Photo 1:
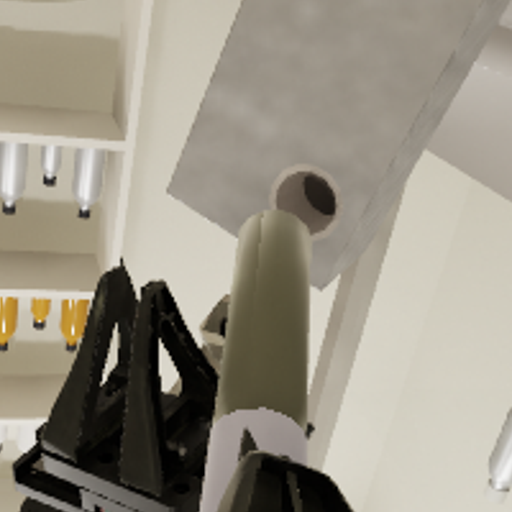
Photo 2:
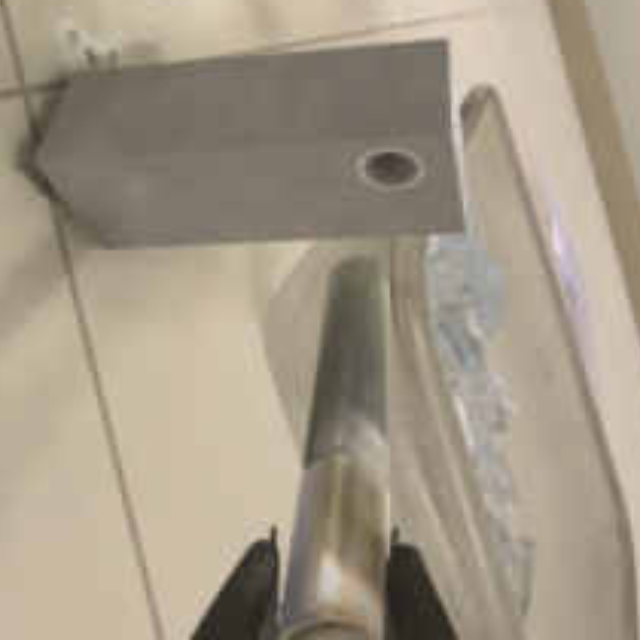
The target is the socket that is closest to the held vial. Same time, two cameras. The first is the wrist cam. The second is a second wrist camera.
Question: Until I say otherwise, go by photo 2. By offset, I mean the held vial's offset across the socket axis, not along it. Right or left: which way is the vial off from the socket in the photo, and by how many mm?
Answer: Left, 6.6 mm
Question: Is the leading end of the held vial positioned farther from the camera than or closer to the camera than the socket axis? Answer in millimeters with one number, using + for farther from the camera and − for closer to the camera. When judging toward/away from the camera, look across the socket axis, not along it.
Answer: -4.5
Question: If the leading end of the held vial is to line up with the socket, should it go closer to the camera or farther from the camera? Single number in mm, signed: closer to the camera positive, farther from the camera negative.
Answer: -4.5
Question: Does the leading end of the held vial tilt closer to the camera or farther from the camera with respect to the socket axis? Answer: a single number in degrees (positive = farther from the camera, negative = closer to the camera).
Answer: 26
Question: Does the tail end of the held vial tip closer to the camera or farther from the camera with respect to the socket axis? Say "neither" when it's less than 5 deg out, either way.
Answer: closer
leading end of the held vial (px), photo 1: (274, 238)
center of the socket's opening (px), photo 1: (305, 203)
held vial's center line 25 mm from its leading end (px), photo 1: (268, 316)
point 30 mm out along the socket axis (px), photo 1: (251, 239)
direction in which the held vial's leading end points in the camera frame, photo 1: [0.12, -0.64, 0.76]
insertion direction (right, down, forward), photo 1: [0.48, -0.38, 0.79]
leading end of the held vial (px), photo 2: (359, 280)
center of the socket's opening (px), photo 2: (391, 169)
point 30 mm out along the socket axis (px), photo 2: (387, 270)
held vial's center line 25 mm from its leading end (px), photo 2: (353, 356)
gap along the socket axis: 35.5 mm
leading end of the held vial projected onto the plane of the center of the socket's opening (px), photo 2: (367, 158)
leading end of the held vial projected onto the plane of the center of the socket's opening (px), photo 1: (336, 195)
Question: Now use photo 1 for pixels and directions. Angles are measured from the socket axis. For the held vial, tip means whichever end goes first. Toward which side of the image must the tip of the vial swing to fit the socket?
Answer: Right
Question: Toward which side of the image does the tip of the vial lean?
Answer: Left
